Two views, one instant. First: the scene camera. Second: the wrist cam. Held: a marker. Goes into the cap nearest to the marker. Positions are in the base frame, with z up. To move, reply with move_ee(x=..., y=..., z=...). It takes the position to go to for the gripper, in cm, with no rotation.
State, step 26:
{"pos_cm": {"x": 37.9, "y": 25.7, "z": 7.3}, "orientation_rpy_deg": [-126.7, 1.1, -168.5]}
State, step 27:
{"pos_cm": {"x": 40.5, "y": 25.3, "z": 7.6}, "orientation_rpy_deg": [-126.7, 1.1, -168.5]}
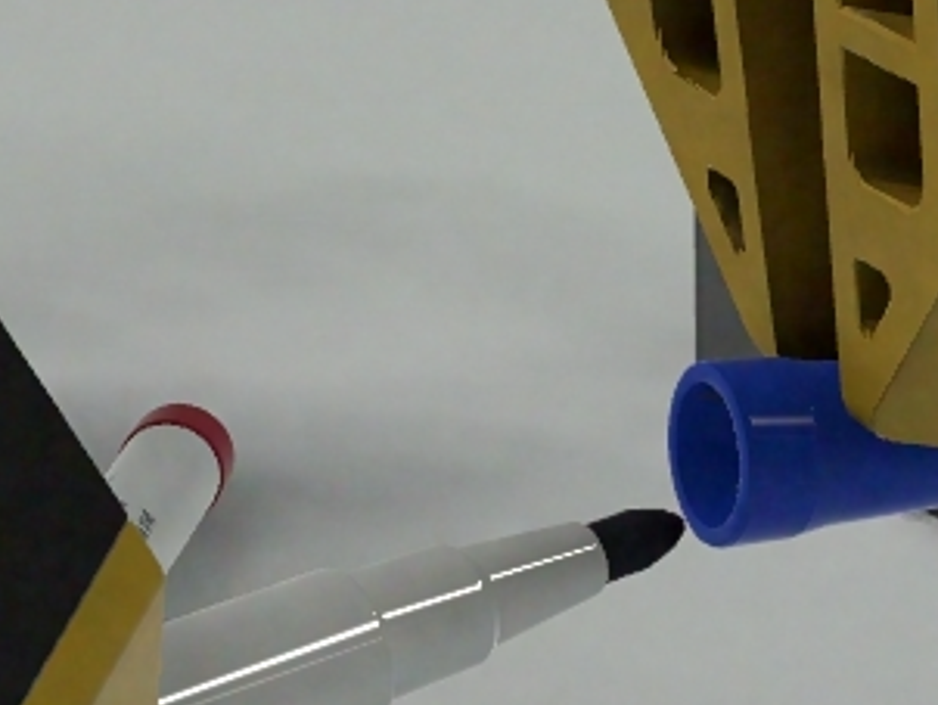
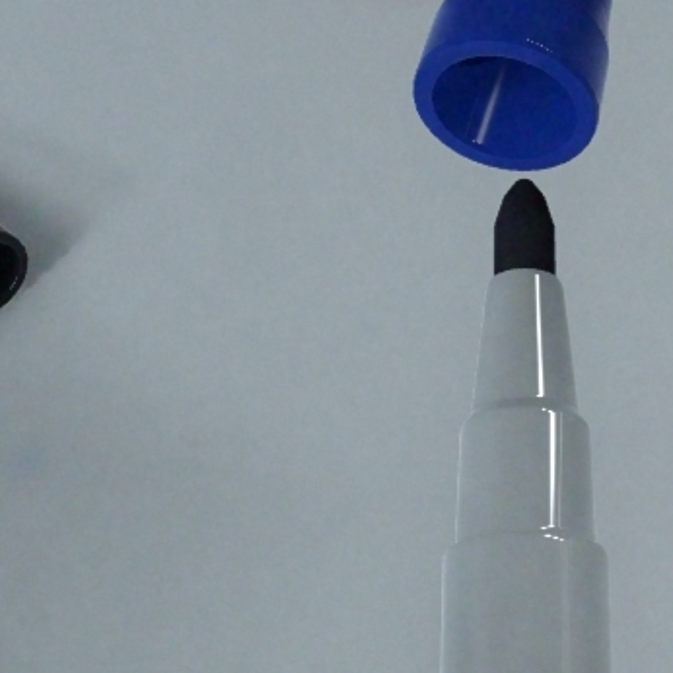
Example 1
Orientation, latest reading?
[-126.7, 1.1, -168.5]
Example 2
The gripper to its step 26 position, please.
move_ee(x=37.9, y=25.7, z=7.3)
